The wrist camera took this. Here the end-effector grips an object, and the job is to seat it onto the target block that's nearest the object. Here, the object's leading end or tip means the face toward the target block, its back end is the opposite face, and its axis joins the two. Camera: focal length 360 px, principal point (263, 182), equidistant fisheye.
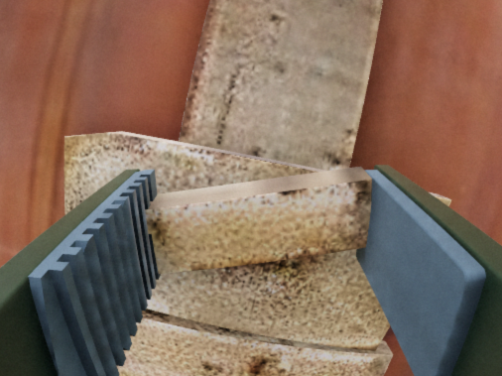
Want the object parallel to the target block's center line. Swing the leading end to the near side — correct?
no
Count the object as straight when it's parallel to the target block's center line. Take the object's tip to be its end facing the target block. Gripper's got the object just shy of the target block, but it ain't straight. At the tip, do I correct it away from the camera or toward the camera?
Away
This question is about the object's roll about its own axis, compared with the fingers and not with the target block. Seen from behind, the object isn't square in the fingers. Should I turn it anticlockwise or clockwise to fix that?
clockwise
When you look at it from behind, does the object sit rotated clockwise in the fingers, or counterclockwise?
counterclockwise
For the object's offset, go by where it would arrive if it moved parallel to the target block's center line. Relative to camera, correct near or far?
Far
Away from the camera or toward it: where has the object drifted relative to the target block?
Toward it
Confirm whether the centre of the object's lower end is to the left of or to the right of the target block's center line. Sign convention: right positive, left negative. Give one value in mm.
3.3
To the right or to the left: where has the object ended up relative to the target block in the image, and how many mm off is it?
To the right, 3.3 mm
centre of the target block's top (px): (243, 249)
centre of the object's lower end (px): (258, 213)
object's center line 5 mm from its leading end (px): (258, 222)
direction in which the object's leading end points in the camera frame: [-0.03, -0.35, 0.93]
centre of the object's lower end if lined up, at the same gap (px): (242, 257)
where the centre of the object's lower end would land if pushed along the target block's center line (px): (257, 207)
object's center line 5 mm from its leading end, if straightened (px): (258, 218)
